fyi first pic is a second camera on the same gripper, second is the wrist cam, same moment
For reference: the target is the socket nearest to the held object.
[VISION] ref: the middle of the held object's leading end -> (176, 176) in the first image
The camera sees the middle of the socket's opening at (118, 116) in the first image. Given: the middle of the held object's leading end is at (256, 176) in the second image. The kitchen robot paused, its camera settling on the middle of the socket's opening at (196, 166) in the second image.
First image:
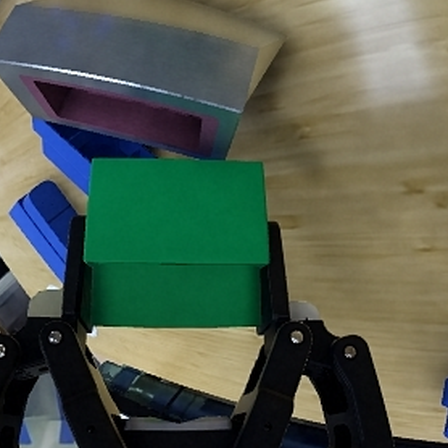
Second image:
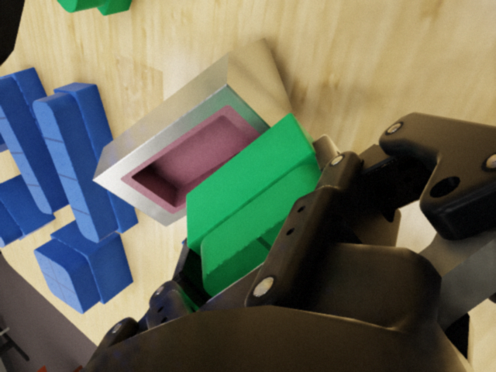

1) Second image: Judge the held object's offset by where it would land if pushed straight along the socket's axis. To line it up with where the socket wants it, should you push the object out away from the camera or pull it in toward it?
Push out
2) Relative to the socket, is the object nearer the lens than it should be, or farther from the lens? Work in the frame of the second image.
Nearer
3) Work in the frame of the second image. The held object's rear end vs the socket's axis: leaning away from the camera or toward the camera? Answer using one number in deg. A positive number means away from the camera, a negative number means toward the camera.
-16.0
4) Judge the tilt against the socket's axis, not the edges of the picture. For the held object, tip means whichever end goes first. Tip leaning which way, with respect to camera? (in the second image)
Away from the camera.
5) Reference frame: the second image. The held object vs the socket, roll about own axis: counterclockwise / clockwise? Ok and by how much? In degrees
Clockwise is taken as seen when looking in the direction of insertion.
1.4° clockwise
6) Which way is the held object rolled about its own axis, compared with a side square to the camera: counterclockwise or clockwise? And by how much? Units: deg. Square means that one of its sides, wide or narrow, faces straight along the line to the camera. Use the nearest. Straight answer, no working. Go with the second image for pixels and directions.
24.0° counterclockwise
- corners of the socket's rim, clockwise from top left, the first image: (32, 80), (202, 117), (197, 151), (57, 117)
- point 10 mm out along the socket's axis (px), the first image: (109, 139)
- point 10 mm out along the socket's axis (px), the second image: (195, 180)
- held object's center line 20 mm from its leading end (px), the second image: (263, 200)
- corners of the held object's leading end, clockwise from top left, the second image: (184, 195), (290, 111), (328, 157), (227, 233)
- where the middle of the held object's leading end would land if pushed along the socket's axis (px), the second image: (256, 158)
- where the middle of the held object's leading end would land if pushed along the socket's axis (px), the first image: (185, 147)
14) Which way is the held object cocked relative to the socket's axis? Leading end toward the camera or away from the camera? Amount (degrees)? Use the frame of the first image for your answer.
10.3° away
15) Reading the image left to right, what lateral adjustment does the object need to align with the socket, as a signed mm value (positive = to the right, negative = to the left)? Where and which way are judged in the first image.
-29 mm
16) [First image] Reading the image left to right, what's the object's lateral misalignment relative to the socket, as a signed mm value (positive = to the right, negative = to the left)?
+29 mm
